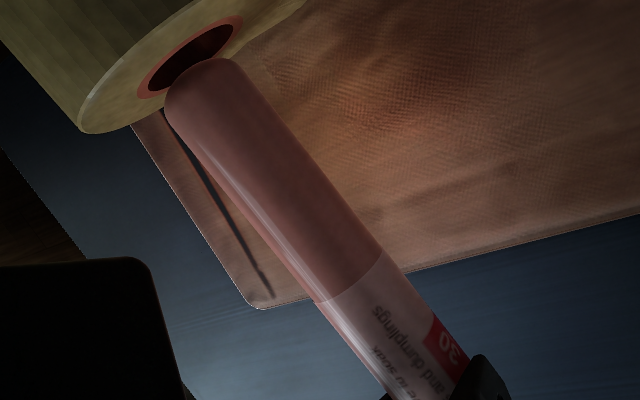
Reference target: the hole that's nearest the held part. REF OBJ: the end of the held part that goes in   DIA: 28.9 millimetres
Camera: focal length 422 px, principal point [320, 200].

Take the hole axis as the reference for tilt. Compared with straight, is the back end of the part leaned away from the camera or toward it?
Toward the camera
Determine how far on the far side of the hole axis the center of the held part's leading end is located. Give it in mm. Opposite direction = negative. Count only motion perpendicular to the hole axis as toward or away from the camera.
8
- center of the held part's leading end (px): [188, 73]
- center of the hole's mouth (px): [191, 58]
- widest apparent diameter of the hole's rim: 105 px
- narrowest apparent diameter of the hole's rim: 27 px
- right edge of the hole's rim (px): [233, 27]
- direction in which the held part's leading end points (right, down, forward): [-0.61, -0.78, -0.11]
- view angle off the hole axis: 77 deg
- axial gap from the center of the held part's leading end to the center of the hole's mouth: 1 mm
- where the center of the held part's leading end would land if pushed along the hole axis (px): [186, 70]
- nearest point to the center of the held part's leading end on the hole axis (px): [194, 62]
